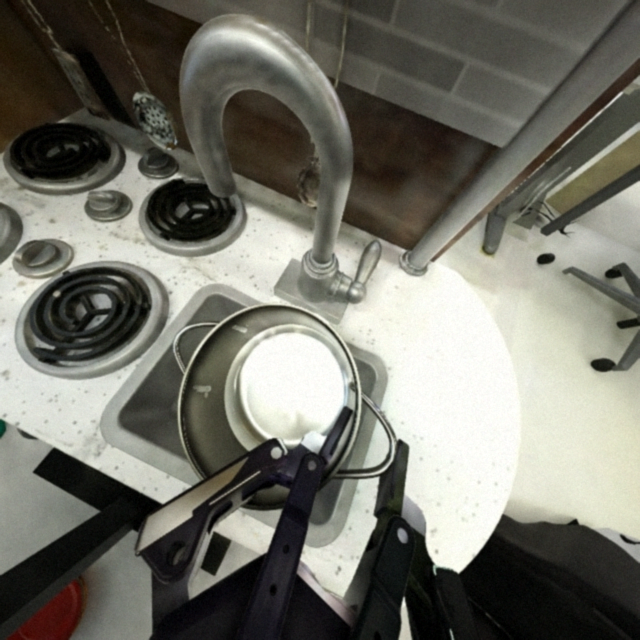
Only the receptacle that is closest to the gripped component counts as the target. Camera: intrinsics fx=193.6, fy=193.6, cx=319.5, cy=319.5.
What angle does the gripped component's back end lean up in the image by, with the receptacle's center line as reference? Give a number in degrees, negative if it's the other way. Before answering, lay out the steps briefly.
Leading end at (290, 386)
50 mm back along its center line: (269, 390)
If it were straight, that would be at (289, 386)
The difference has a component of 4.0 px down in the image
At about 1.46 px/mm, that's 4.0 / 1.46 = 2.7 mm
Its back end leans asin(2.7 / 50) = 3° that way, so its leading end points up in the image
Final answer: -3
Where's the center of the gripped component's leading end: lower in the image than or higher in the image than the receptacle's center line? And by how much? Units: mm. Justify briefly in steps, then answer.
Leading end at (290, 386), receptacle at (260, 393)
Gap along the axis ≈ 25.6 mm
Pushed straight in, it lands at (291, 387)
Its miss has a component of 6.0 px up in the image
Scale that way ≈ 0.99 px/mm
Offset = 6.0 / 0.99 = 6.1 mm
Final answer: 6.1 mm higher
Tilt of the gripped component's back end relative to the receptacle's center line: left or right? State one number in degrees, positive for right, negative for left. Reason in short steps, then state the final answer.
Leading end at (290, 386)
50 mm back along its center line: (269, 390)
If it were straight, that would be at (289, 386)
The difference has a component of 19.8 px left
At about 1.4 px/mm, that's 19.8 / 1.4 = 14.1 mm
Its back end leans asin(14.1 / 50) = 16° that way, so its leading end points right
Final answer: -16
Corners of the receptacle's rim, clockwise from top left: (211, 290), (380, 369), (327, 532), (111, 422)
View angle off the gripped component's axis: 18°
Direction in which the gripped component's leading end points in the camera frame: [0.17, 0.27, 0.95]
